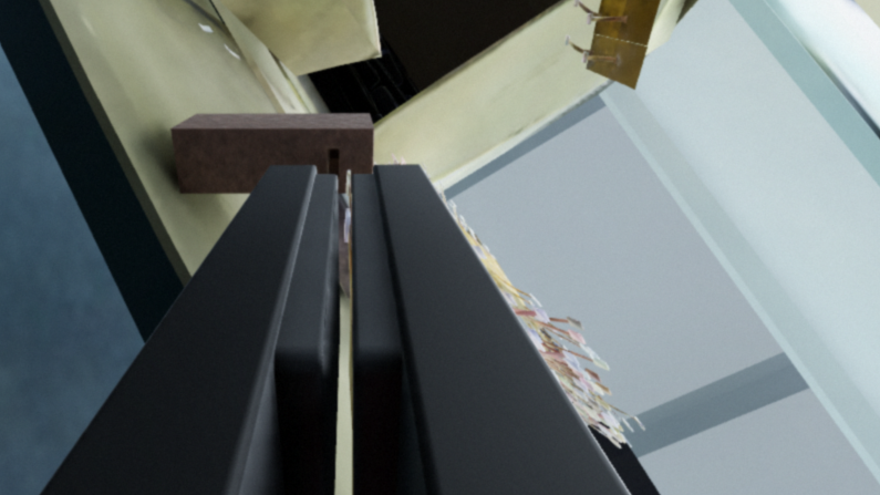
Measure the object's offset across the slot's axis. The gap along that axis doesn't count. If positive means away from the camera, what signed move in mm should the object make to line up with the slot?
-5.1 mm
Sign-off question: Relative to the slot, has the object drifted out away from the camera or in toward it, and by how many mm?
Out away from the camera, 5.1 mm
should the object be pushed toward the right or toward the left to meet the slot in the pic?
toward the left
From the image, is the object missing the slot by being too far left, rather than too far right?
No
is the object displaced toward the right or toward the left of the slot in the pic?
toward the right
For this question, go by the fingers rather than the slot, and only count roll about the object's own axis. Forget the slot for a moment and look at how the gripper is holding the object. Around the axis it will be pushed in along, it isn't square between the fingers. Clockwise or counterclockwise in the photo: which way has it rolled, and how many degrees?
clockwise, 5.0 degrees
